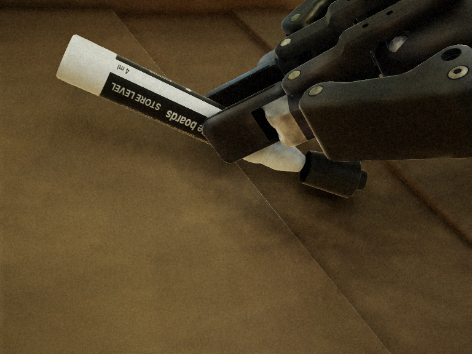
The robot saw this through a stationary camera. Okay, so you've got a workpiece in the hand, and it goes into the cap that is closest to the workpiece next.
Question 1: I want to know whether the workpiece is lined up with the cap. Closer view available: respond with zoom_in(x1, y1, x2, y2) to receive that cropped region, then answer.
zoom_in(230, 110, 330, 210)
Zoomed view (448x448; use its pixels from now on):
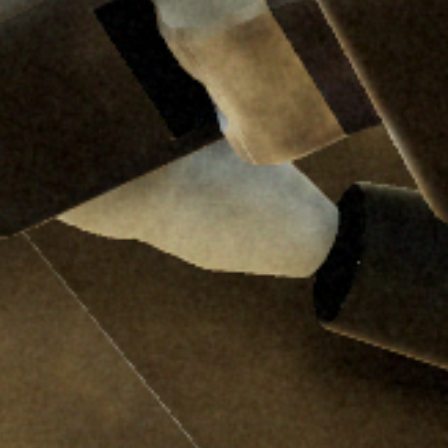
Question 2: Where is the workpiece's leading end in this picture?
(316, 240)
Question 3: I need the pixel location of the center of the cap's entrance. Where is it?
(341, 254)
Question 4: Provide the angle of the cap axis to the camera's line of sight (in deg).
74°
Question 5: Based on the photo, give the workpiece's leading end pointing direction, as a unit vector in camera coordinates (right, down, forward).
[0.87, 0.38, 0.31]
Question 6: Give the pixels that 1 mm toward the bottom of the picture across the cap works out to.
9.9
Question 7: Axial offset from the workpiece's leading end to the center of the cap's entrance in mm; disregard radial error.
3 mm
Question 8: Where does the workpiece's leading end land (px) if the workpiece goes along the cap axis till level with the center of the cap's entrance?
(342, 247)
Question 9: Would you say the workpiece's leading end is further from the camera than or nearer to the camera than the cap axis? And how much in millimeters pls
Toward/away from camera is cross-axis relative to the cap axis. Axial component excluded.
further, 1 mm
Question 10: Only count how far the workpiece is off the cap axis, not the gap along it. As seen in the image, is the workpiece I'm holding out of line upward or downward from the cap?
upward
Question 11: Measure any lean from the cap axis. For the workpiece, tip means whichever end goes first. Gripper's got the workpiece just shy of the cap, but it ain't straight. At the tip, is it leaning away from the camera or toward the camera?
Away
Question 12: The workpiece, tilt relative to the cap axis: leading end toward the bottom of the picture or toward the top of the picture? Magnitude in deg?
down, 10°
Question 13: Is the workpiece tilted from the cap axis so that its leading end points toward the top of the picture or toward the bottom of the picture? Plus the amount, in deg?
down, 10°
